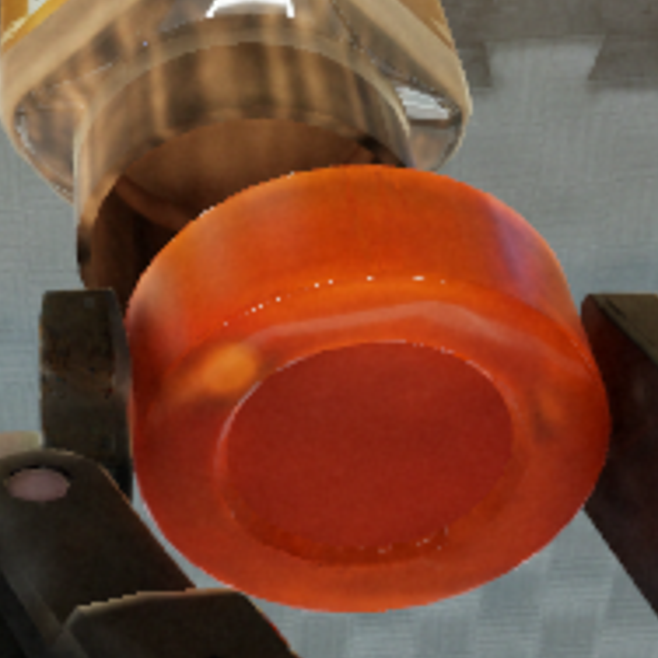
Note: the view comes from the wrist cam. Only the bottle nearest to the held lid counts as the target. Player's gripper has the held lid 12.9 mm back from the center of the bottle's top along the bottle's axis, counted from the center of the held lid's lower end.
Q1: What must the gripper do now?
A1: Shift the held lid 7.6 mm left and 2.6 mm to the near side. Then guide it straight on.

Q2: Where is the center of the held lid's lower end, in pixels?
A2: (343, 344)

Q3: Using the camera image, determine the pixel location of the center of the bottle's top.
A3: (251, 250)

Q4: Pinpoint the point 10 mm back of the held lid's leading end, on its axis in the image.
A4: (361, 417)

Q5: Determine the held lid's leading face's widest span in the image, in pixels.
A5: 452

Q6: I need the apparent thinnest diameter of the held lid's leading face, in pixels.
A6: 334

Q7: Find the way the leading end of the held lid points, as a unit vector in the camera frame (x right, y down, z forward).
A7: [0.01, -0.54, 0.84]

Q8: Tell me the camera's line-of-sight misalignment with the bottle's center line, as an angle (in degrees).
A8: 41

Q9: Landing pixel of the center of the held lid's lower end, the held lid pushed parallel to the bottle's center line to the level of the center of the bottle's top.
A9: (326, 258)

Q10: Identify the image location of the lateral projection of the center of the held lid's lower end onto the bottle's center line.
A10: (263, 336)

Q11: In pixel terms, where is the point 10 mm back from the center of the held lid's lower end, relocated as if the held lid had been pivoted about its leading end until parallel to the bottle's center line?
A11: (358, 420)
